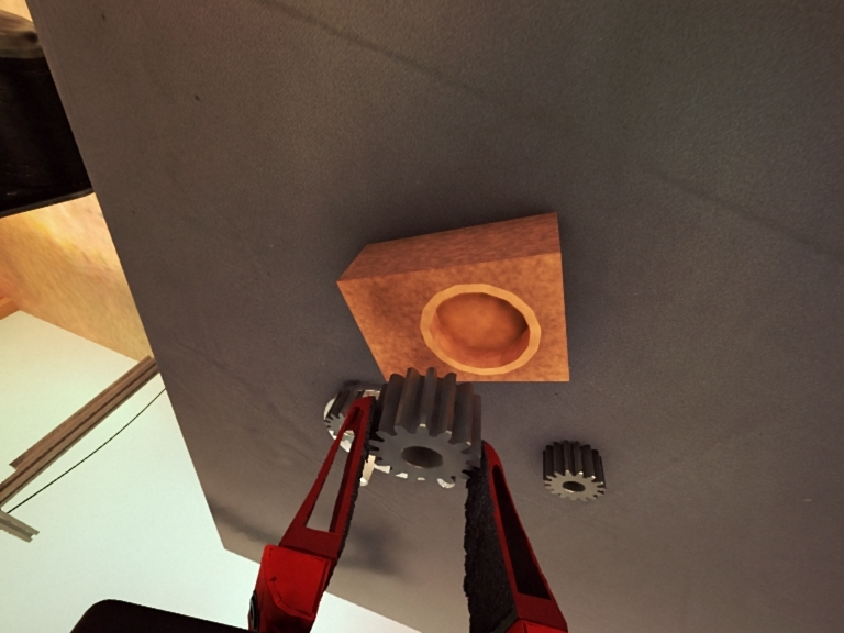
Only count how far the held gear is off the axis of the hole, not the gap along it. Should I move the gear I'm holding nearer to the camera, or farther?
I should move it nearer.
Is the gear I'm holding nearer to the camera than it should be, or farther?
It's farther than it should be.
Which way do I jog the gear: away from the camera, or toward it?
toward
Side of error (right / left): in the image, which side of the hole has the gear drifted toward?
Left
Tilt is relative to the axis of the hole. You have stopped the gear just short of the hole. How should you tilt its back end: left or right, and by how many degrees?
Left, 7°
